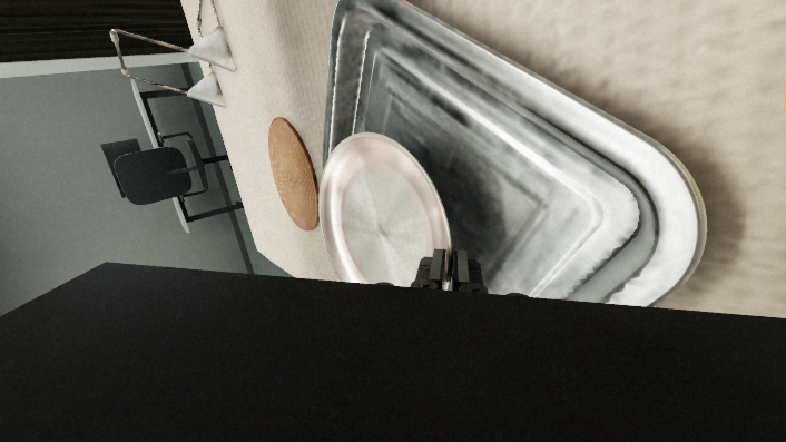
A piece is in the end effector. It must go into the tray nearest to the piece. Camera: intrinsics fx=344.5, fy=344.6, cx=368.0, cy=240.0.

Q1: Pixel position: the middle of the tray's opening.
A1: (417, 192)
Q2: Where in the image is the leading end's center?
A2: (381, 232)
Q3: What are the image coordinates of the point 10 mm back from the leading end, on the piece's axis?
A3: (371, 236)
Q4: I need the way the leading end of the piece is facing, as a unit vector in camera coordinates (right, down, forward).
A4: [0.77, -0.25, 0.59]
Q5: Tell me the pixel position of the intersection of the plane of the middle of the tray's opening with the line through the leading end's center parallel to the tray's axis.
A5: (400, 225)
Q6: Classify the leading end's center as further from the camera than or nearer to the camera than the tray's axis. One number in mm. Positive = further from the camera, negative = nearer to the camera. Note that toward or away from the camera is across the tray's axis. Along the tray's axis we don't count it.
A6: 32.6
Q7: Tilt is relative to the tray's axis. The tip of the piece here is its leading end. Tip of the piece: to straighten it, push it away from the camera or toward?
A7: Toward
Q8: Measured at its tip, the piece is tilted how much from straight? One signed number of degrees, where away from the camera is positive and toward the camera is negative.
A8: +8°
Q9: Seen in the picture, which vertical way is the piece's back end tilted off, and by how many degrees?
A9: Up, 3°
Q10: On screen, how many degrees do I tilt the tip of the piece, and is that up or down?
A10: 3°, up
